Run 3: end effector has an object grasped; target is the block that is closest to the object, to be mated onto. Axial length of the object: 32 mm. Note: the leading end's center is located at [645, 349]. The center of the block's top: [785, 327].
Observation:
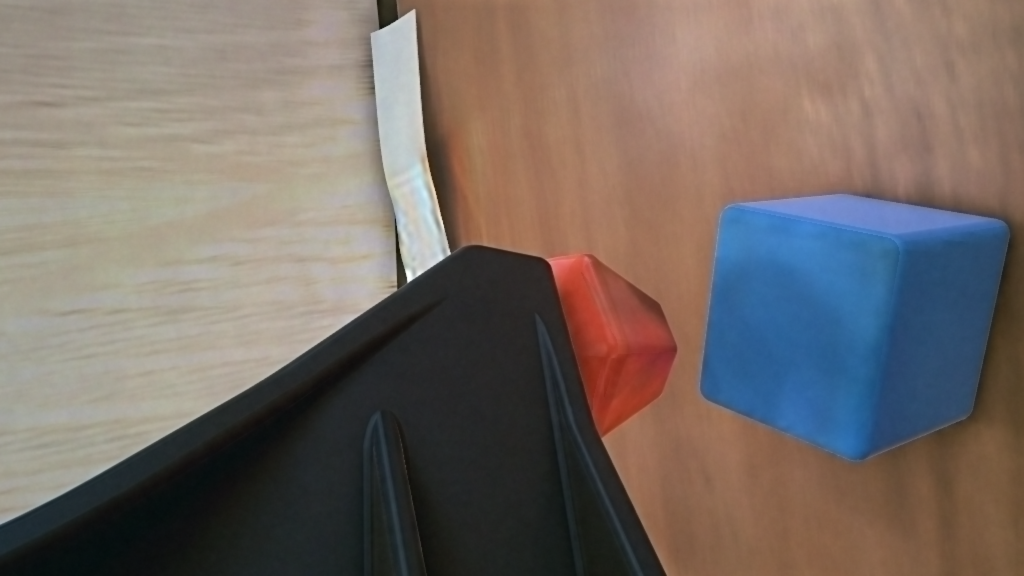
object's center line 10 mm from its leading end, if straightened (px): [595, 360]

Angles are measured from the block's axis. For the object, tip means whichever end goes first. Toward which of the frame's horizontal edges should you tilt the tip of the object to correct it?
Toward the top edge
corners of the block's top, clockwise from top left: [716, 200], [900, 239], [861, 469], [693, 398]
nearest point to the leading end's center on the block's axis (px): [745, 337]
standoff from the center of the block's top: 8.6 mm
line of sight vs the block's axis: 37°

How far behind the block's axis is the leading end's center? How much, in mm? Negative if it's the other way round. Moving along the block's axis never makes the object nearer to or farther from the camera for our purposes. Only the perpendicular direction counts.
18.5

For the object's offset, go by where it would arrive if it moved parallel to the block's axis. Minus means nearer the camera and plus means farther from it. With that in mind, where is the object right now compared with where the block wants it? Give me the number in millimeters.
+18.5 mm

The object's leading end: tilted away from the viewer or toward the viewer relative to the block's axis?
toward

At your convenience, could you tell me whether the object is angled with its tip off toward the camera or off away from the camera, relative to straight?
Toward
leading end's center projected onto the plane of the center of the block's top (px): [684, 340]
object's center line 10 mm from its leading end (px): [588, 349]
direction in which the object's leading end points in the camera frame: [0.87, 0.04, 0.49]
